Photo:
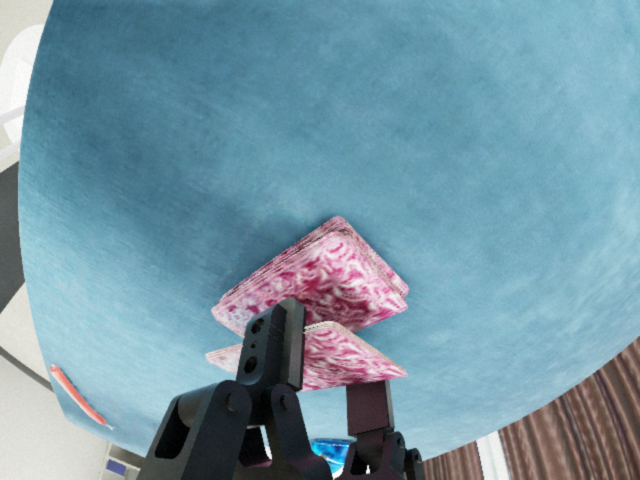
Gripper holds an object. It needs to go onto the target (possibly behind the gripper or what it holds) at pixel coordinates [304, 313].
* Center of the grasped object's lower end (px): (301, 364)
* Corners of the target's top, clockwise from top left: (208, 314), (340, 232), (407, 308), (282, 364)
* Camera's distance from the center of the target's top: 15.8 cm
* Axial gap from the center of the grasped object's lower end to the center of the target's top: 25.2 mm
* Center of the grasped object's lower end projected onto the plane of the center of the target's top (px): (304, 324)

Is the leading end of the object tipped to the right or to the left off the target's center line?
Right

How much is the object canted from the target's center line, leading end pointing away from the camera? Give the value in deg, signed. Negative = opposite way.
-11.3

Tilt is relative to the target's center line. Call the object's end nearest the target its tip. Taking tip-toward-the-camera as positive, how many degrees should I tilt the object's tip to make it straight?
-11.3 degrees

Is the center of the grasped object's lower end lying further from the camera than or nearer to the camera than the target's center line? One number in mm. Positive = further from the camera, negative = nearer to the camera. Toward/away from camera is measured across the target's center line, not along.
8.5

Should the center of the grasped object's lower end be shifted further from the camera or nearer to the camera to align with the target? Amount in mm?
Nearer, 8.5 mm

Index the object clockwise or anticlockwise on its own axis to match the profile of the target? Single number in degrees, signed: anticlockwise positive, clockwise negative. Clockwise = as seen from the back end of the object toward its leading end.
-0.9

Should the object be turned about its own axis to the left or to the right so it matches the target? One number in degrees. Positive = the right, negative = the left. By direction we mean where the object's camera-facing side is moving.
0.9
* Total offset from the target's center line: 8.5 mm
